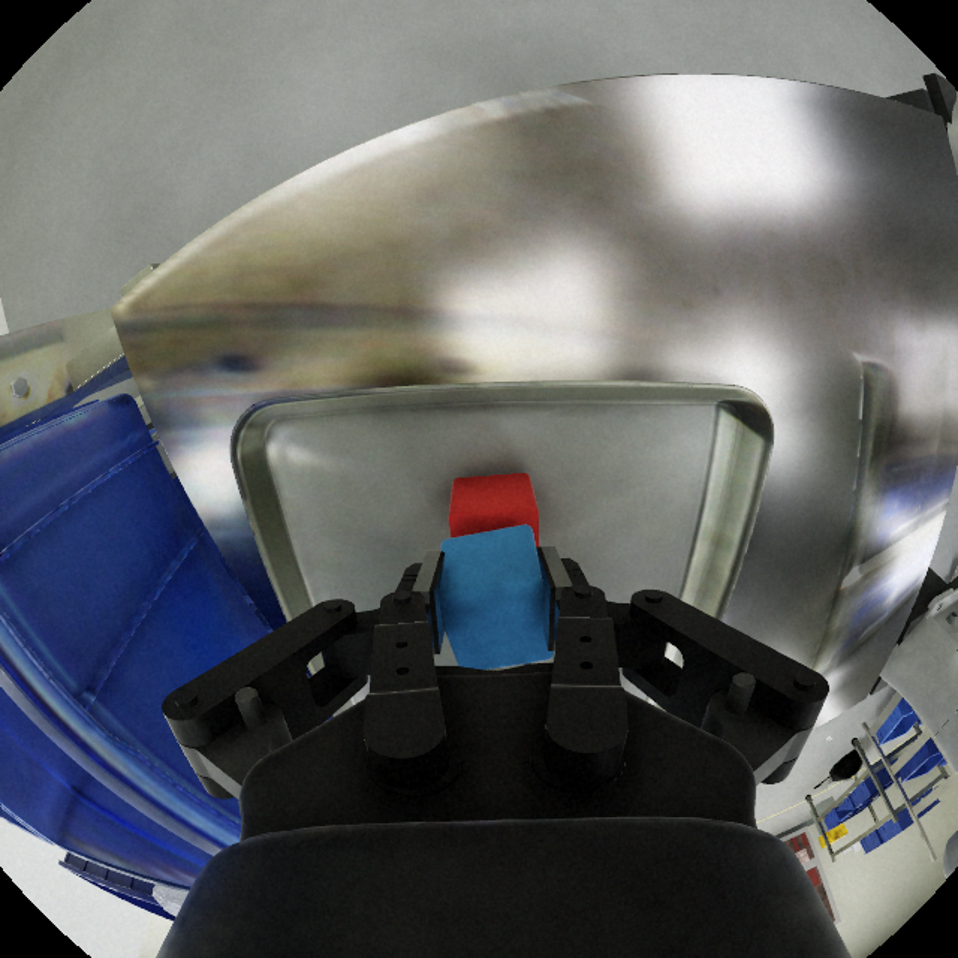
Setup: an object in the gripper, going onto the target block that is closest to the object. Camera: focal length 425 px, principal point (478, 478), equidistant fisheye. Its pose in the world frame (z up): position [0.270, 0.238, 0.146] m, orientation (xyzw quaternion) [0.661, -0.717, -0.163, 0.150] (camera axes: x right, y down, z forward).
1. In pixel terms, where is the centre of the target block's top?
(496, 554)

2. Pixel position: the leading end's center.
(495, 569)

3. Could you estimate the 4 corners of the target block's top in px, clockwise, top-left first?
(448, 517), (538, 510), (538, 587), (459, 593)

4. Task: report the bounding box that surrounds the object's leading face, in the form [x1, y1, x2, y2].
[440, 521, 544, 611]

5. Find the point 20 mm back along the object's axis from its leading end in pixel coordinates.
(496, 603)

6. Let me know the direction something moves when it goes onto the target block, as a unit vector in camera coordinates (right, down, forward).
[0.00, -0.43, 0.90]

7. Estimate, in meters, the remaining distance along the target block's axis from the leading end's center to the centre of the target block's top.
0.0101 m

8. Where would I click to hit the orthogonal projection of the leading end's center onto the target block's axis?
(497, 570)

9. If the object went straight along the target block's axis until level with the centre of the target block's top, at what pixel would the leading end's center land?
(494, 554)

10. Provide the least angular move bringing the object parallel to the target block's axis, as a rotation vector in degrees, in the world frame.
[0, -1, 0]

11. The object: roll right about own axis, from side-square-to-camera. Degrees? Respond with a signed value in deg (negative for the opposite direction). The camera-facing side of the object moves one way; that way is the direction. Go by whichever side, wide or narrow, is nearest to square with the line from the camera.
-10

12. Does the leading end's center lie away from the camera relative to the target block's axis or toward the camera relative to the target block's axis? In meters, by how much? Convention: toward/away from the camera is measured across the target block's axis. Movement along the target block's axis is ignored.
0.0002 m toward

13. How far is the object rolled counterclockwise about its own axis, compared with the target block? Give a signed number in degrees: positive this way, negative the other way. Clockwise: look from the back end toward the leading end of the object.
8

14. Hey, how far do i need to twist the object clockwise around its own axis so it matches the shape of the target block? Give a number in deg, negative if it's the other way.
8

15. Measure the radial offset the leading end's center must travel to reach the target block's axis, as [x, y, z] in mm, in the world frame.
[-0.2, -0.8, 0.0]

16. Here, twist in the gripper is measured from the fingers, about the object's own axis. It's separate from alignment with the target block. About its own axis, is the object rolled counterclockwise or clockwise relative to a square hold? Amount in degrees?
10° counterclockwise

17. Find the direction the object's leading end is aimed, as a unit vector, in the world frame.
[-0.02, -0.01, -1.00]

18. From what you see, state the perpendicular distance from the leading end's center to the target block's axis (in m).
0.0008
